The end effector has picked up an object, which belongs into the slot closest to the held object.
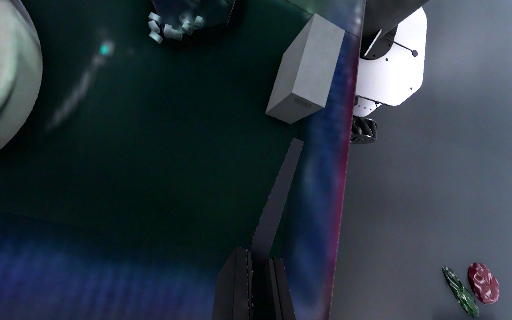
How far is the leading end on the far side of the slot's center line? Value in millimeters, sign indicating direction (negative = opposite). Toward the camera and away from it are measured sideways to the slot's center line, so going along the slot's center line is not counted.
3.9

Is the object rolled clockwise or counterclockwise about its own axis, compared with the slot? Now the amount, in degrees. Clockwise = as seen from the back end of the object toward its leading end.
Can't tell exactly from this view: probably between 0 degrees and 32 degrees counterclockwise. I'd look again from closer, or from another side.

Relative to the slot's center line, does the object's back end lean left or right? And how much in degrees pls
4 degrees left

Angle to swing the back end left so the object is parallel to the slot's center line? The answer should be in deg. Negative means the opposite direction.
-4

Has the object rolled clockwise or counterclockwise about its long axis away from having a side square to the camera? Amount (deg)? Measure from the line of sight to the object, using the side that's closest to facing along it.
Can't tell exactly from this view: probably between 32 degrees clockwise and 1 degree clockwise. I'd look again from closer, or from another side.

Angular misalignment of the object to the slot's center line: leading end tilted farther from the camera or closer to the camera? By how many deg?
1 degree closer

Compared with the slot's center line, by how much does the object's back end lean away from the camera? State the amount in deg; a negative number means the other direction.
1

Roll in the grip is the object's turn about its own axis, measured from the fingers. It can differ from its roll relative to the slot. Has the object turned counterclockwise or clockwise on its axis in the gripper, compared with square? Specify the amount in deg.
Hard to tell from this view: probably between 9 degrees clockwise and 22 degrees counterclockwise. A closer look or another angle would help.

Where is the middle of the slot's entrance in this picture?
[302, 103]

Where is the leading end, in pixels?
[298, 139]

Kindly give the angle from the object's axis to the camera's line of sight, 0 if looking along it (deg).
74

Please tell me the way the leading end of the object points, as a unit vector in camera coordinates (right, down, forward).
[0.36, -0.93, 0.11]

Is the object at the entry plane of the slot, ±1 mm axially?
No

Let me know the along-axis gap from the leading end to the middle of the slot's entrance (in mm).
22.7

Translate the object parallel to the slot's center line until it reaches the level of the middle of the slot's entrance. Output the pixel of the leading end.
[307, 107]
